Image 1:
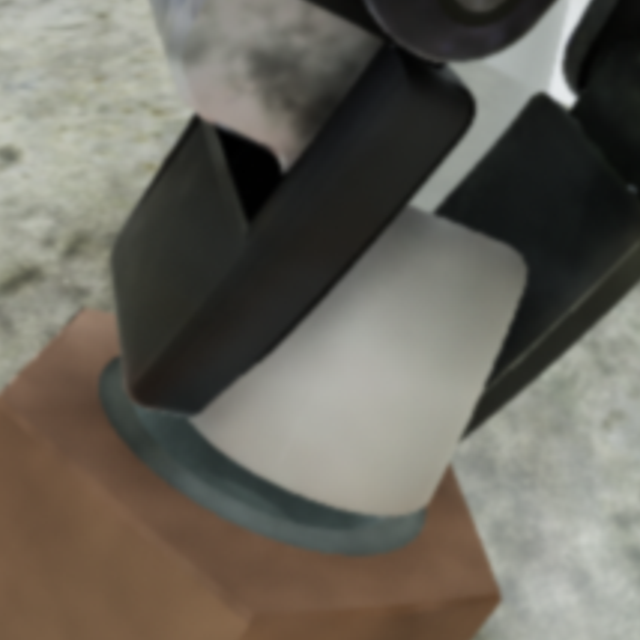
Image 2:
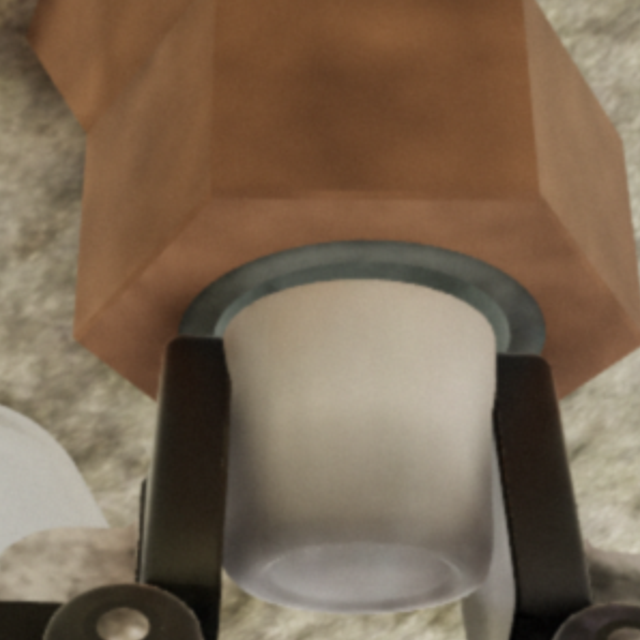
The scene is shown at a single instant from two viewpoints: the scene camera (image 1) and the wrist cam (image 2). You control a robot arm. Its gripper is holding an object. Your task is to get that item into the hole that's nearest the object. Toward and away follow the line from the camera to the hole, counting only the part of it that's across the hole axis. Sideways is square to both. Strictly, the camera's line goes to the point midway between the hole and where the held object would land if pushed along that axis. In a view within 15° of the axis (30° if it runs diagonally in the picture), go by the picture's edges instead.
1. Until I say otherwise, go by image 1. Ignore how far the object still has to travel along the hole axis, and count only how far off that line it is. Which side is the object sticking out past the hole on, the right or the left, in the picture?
right
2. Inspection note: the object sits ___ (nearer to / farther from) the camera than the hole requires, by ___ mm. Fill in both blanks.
Nearer to, 3.3 mm
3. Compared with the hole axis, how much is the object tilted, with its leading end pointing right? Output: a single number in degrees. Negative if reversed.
2.7
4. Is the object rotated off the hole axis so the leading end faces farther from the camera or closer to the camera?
closer
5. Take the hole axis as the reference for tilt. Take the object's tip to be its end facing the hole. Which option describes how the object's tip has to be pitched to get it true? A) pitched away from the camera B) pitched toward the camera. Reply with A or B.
A
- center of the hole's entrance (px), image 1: [269, 436]
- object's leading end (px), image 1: [307, 442]
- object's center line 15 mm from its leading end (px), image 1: [369, 299]
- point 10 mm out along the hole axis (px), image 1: [310, 352]
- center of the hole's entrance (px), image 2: [361, 344]
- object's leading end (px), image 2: [358, 342]
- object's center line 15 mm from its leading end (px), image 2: [359, 486]
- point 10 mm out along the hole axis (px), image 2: [363, 431]
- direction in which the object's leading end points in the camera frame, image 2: [0.00, -0.91, 0.41]
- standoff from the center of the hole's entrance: 0.0028 m
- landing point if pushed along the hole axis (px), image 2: [357, 318]
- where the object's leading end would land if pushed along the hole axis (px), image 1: [295, 465]
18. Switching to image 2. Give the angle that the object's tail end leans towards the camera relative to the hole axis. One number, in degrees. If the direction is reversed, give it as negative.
-4.8
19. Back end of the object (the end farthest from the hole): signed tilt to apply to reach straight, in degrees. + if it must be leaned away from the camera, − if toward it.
-4.8°
